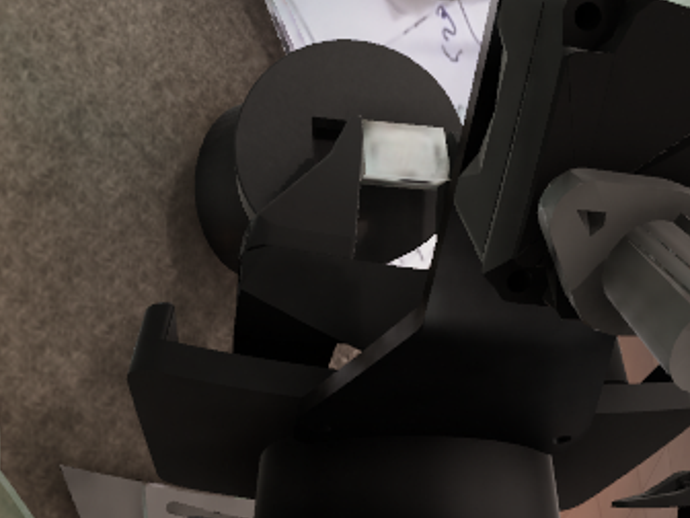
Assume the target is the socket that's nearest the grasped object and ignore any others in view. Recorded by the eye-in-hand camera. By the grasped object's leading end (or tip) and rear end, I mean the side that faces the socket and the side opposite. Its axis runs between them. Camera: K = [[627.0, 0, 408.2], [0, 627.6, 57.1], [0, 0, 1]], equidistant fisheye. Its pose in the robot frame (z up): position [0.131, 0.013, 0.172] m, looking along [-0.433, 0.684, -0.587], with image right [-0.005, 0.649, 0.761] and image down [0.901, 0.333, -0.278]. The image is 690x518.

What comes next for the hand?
Tilt the grasped object's rear end 2 deg toward the top of the picture, pivoting on its leading end. Shift the grasped object 12 mm left and 6 mm toward the top of the picture. Then guide it straight in.

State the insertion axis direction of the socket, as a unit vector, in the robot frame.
[-0.02, 0.59, -0.81]

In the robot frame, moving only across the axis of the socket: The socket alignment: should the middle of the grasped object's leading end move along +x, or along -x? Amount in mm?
6 mm -x

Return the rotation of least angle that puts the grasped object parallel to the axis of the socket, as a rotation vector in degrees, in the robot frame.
[-1, -2, -1]
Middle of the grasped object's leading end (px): (395, 162)
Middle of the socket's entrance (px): (353, 146)
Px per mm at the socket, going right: 3.1
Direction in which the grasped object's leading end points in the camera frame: [-0.20, 0.37, 0.91]
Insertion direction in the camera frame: [-0.23, 0.40, 0.89]
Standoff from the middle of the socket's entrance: 7 mm
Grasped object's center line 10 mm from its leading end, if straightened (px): (402, 154)
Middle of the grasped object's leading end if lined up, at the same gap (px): (356, 140)
